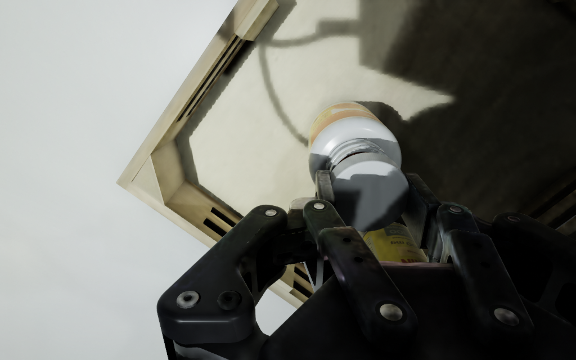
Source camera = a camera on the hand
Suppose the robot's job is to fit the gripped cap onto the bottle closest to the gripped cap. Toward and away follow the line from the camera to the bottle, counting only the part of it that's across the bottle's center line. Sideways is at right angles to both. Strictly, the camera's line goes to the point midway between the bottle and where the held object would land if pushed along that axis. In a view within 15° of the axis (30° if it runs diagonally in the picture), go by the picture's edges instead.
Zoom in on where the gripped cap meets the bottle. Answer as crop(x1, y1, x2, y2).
crop(310, 110, 420, 220)
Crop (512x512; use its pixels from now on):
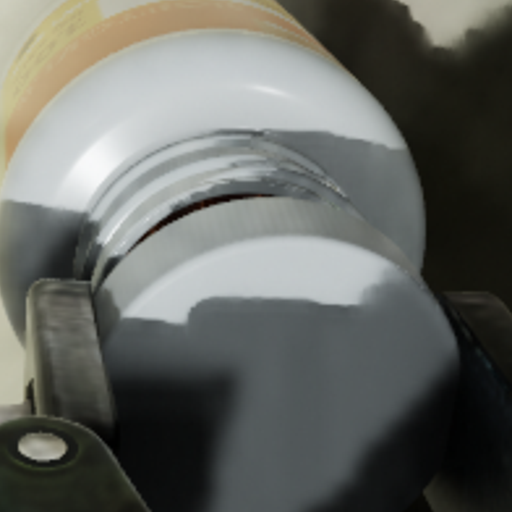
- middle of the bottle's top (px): x=238, y=323
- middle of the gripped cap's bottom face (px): x=253, y=364
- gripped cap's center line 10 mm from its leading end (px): x=271, y=408
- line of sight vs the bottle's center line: 23°
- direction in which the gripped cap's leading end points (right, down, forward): [0.02, -0.44, 0.90]
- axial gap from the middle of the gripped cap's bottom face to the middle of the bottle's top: 8 mm
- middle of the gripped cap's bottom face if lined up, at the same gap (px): x=249, y=351
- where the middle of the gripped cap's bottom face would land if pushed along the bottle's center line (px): x=242, y=336
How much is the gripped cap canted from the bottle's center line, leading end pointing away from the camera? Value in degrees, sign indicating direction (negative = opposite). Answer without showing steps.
-5
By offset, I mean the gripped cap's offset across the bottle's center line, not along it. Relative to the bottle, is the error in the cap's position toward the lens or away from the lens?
Away from the lens
